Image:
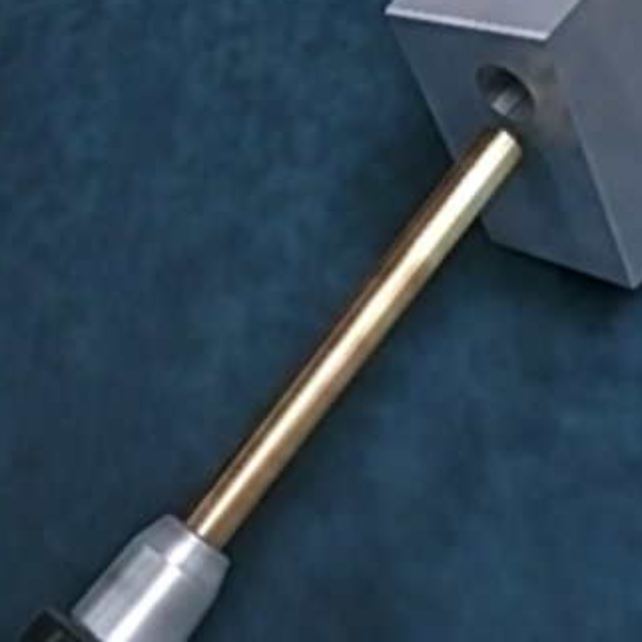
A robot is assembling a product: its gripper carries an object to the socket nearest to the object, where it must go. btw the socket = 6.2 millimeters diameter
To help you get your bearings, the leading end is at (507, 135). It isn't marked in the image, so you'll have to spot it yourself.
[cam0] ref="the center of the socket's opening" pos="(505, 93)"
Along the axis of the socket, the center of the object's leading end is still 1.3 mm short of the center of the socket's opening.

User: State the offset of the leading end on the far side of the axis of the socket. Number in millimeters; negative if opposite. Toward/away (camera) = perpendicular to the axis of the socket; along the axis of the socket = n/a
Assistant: 2

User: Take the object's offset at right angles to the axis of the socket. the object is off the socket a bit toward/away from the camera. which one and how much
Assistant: away, 2 mm

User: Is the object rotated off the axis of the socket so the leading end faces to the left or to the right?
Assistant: left

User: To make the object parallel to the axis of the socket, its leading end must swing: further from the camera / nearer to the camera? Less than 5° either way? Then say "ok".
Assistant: ok
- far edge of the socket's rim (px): (493, 108)
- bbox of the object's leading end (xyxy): [487, 117, 528, 152]
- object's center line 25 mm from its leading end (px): (336, 358)
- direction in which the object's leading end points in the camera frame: [0.61, -0.79, 0.09]
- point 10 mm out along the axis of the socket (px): (431, 177)
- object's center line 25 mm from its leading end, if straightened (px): (322, 344)
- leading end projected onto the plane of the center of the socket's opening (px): (517, 124)
